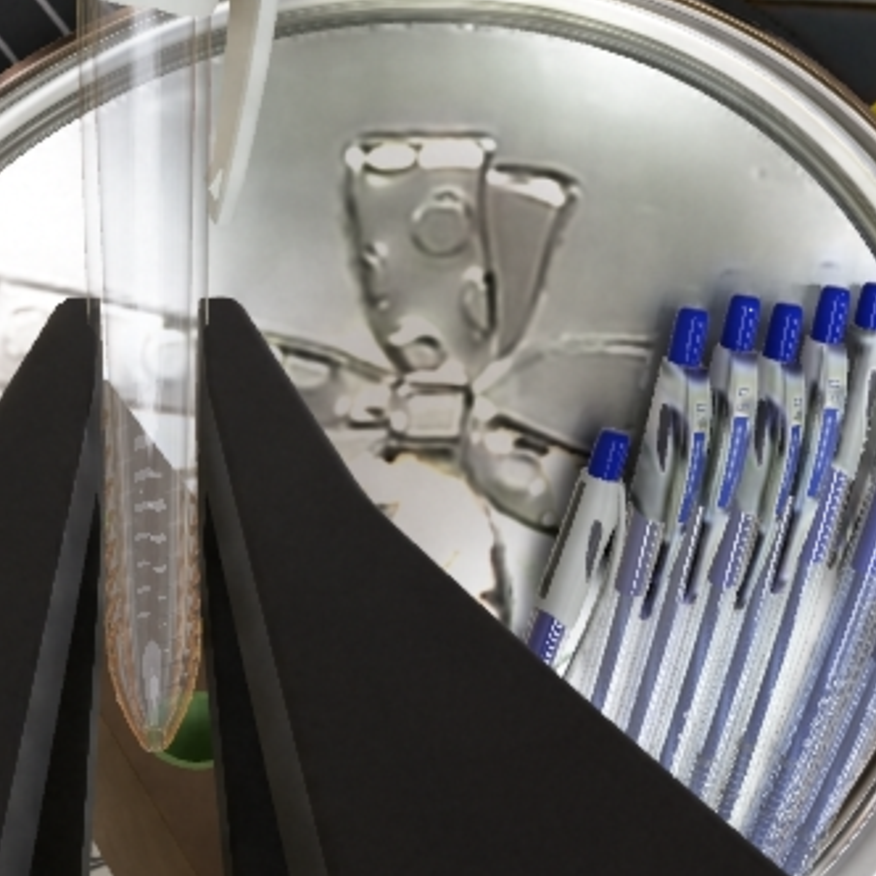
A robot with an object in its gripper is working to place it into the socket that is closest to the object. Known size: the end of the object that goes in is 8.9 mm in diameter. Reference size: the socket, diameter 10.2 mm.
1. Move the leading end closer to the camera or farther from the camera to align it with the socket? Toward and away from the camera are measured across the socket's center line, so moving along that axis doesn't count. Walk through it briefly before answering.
Leading end at [155, 739], socket at [196, 729]
Gap along the axis ≈ 4.3 mm
Pushed straight in, it lands at [156, 761]
Its miss has a component of 31.8 px closer to the camera
Scale that way ≈ 6.47 px/mm
Offset = 31.8 / 6.47 = 4.9 mm
Answer: farther
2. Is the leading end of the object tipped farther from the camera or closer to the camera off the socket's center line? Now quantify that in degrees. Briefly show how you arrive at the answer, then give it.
If it were straight, the object would be seen about 40° from end-on
It's seen about 26° from end-on
Its rear end leans 40 - 26 = 14° closer to the camera, so its leading end points farther from the camera
Answer: 14° farther
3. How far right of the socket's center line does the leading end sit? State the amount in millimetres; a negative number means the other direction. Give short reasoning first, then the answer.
Leading end at [155, 739], socket at [196, 729]
Gap along the axis ≈ 4.3 mm
Pushed straight in, it lands at [156, 761]
Its miss has a component of 41.4 px left
Scale that way ≈ 8.73 px/mm
Offset = 41.4 / 8.73 = 4.7 mm
Answer: -4.7
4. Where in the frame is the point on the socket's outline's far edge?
[195, 697]
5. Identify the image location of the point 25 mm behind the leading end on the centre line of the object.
[153, 628]
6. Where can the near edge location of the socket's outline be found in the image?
[198, 762]
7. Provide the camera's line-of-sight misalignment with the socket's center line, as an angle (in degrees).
40
